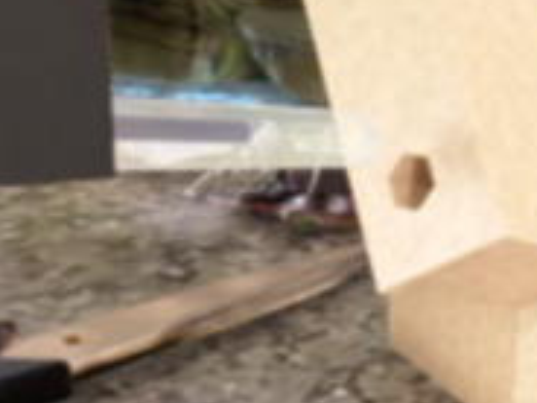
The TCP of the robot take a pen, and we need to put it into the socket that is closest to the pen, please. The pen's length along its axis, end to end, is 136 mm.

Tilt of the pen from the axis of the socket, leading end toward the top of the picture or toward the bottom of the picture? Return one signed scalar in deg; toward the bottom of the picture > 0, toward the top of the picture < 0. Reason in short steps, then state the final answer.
Leading end at (359, 138)
30 mm back along its center line: (175, 135)
If it were straight, that would be at (178, 82)
The difference has a component of 52.2 px toward the bottom of the picture
At about 9.08 px/mm, that's 52.2 / 9.08 = 5.7 mm
Its back end leans asin(5.7 / 30) = 11° that way, so its leading end points toward the top of the picture
So: -11
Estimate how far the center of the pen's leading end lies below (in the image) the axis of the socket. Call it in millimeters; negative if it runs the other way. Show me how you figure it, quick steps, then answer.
Leading end at (359, 138), socket at (410, 181)
Gap along the axis ≈ 12.4 mm
Pushed straight in, it lands at (414, 156)
Its miss has a component of 25.6 px toward the top of the picture
Scale that way ≈ 6.76 px/mm
Offset = 25.6 / 6.76 = 3.8 mm
So: -3.8
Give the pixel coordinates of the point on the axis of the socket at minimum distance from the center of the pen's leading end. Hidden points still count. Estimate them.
(355, 166)
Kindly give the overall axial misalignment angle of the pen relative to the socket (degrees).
11°
